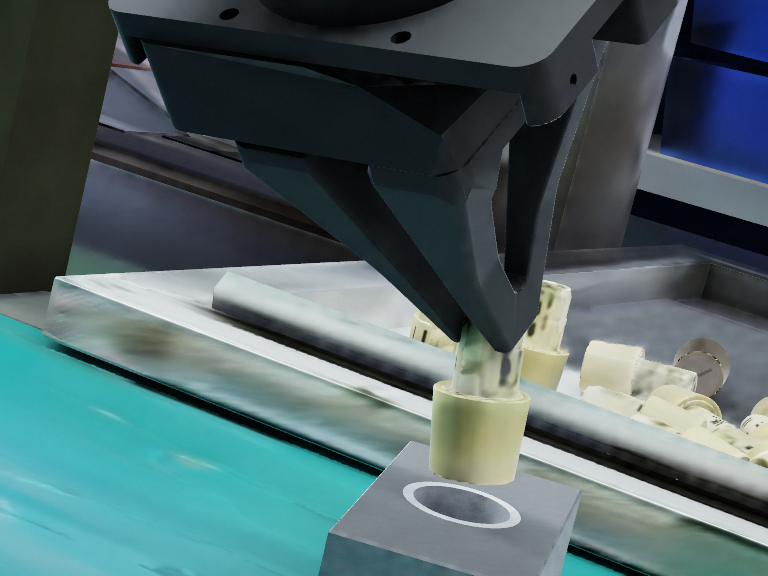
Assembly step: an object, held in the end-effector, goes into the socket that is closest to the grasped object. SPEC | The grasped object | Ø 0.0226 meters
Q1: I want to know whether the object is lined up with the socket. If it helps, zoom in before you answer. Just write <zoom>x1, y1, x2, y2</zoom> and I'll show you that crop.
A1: <zoom>320, 316, 580, 576</zoom>
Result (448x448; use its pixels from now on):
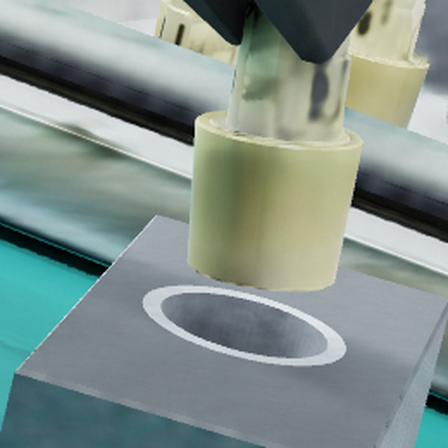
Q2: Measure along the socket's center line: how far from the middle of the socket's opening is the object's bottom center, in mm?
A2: 8.5 mm
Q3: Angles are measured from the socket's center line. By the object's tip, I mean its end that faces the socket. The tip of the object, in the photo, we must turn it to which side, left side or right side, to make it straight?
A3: left
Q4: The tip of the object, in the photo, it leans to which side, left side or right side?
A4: right
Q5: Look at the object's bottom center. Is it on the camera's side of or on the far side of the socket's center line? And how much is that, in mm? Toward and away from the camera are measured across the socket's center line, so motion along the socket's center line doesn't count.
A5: Camera's side, 3.2 mm
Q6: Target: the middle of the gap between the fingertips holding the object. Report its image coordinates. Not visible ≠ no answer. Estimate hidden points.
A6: [302, 23]
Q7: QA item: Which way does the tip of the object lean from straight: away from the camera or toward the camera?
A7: The tip leans 4° toward the camera.
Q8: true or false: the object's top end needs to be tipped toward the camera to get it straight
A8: true
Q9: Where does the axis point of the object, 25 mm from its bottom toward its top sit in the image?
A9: [285, 88]
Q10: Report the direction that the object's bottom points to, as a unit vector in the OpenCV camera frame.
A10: [-0.12, 0.98, 0.14]
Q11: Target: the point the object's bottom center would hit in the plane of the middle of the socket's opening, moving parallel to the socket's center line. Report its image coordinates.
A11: [245, 332]
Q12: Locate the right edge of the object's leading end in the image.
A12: [336, 283]
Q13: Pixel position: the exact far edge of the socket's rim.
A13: [250, 299]
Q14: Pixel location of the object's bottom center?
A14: [260, 273]
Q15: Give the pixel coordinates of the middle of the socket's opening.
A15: [244, 324]
